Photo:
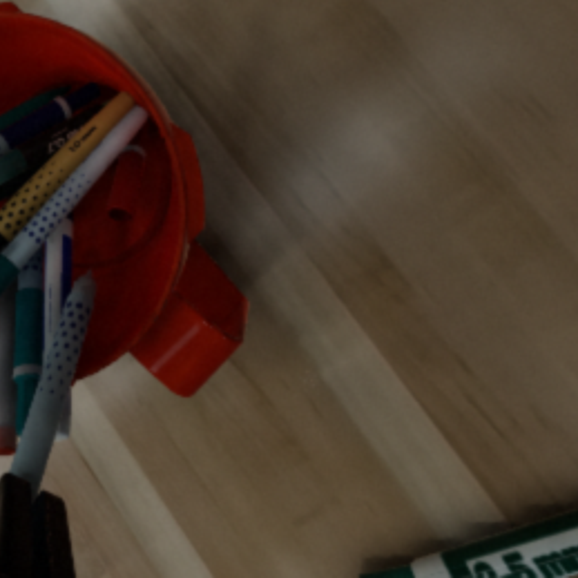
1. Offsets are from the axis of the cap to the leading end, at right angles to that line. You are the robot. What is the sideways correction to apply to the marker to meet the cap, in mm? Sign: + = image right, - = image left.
+6.5 mm
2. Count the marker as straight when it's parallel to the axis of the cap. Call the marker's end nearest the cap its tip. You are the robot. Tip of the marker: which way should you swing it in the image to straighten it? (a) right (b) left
b
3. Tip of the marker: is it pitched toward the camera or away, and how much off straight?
Away, 12°
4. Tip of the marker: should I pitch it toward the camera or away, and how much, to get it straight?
Toward, 12°
